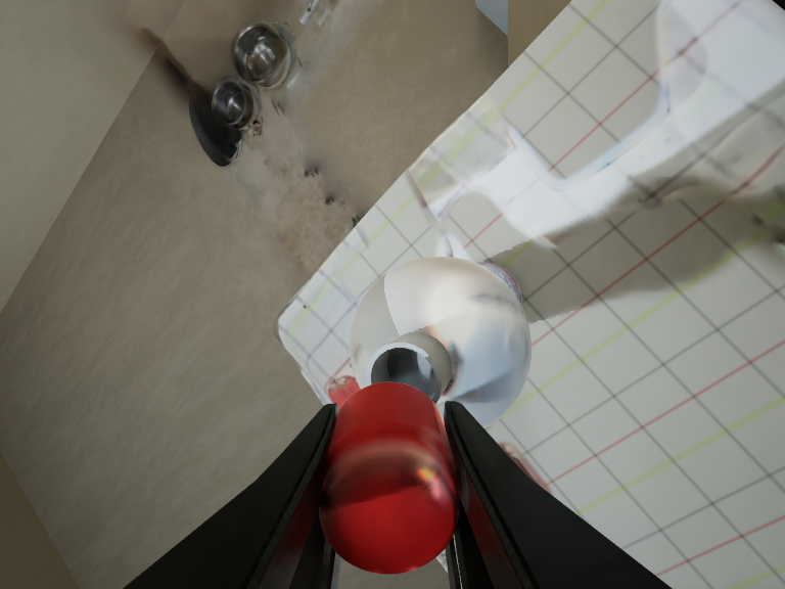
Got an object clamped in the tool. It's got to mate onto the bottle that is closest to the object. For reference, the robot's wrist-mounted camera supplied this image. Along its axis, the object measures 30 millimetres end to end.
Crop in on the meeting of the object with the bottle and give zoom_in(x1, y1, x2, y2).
zoom_in(230, 240, 530, 540)
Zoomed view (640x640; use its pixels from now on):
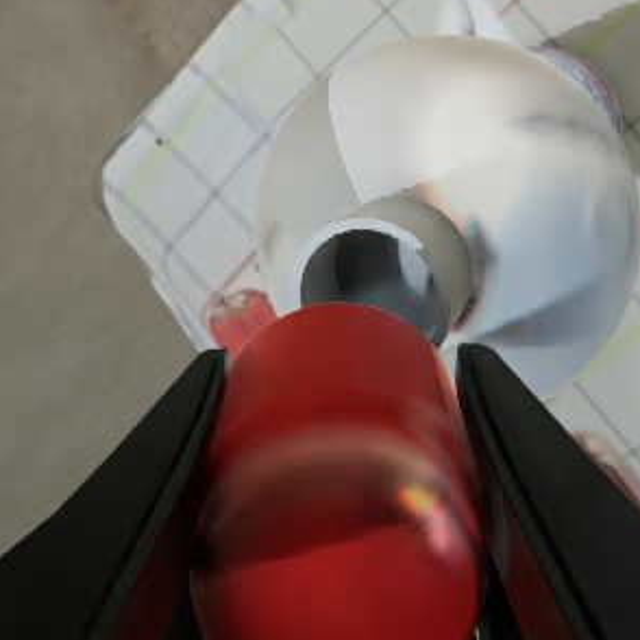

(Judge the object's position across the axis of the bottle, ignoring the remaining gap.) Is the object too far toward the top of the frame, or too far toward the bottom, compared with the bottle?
Too far toward the bottom

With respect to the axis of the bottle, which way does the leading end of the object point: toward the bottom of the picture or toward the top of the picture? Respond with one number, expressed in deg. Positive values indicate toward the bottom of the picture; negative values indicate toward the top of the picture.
-4

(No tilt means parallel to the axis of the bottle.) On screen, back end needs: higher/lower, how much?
Higher, 4°

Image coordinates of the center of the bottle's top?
(367, 300)

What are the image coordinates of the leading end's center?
(340, 408)

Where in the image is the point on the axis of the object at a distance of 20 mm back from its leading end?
(340, 518)

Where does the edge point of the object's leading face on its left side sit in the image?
(223, 411)

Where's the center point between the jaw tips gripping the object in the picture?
(339, 394)

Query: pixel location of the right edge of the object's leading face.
(456, 405)

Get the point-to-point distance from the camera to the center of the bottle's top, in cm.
10.8 cm

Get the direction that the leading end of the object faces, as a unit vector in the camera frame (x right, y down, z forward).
[-0.01, -0.16, 0.99]

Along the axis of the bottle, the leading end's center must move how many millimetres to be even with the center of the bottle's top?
12 mm

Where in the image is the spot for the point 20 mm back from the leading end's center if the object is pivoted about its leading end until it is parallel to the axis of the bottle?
(270, 498)

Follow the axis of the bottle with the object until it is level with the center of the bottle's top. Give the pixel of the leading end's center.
(369, 370)

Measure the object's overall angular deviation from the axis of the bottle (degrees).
20°
